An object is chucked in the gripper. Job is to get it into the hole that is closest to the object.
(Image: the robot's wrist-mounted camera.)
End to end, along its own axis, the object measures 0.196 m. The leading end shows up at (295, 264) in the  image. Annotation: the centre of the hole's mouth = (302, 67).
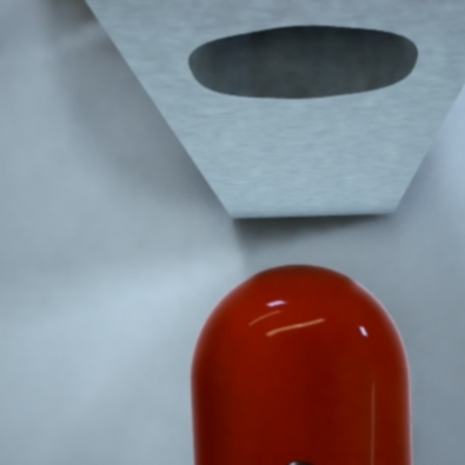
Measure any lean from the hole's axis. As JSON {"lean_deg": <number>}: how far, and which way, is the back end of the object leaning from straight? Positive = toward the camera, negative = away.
{"lean_deg": -7}
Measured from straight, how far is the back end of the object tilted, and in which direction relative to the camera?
7°, away from the camera
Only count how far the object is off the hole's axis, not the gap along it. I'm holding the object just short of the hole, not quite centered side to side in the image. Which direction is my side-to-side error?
Leftward.
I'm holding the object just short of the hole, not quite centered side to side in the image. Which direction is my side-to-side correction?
Rightward.
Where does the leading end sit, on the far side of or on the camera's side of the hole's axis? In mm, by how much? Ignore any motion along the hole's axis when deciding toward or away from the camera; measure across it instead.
0.4 mm to the far side
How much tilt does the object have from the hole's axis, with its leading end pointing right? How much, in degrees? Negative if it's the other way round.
-1
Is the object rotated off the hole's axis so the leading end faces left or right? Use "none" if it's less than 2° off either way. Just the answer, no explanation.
none
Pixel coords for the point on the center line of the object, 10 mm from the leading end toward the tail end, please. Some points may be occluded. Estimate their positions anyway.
(299, 385)
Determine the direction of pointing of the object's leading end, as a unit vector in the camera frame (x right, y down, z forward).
[-0.04, -1.00, 0.07]
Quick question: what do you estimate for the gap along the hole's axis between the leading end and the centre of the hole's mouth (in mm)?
17.4
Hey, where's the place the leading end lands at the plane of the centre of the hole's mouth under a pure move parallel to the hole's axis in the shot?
(290, 69)
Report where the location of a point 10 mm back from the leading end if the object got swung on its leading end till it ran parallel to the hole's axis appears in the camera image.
(298, 387)
